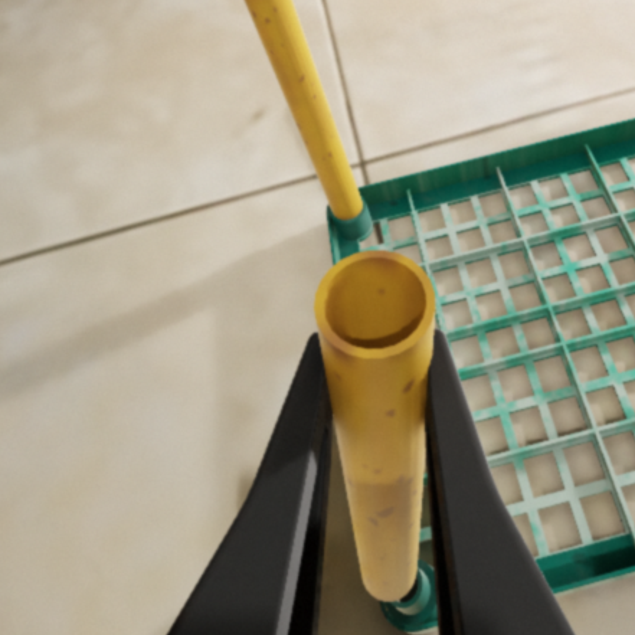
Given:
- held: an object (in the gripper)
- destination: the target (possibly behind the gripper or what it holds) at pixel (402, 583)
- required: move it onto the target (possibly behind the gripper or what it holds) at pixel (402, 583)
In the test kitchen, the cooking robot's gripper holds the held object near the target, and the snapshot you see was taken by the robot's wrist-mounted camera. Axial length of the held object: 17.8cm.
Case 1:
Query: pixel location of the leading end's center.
[389, 567]
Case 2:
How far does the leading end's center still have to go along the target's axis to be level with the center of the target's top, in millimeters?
Can't tell exactly when looking along the axis: about 19 to 52 mm. A side view would help.
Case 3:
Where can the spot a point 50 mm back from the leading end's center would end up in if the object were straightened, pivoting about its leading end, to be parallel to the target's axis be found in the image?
[361, 543]
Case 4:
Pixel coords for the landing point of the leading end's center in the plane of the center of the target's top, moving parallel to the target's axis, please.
[404, 581]
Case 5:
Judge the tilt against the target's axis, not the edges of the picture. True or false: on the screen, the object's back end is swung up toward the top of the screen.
True
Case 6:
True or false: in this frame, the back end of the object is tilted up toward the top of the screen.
True
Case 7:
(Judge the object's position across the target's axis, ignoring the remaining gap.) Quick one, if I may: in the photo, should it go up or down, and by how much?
Down, 0.7 mm
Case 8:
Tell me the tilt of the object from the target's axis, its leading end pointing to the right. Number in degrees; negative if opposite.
-9
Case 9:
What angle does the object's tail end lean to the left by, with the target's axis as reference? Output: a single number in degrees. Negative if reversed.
-9
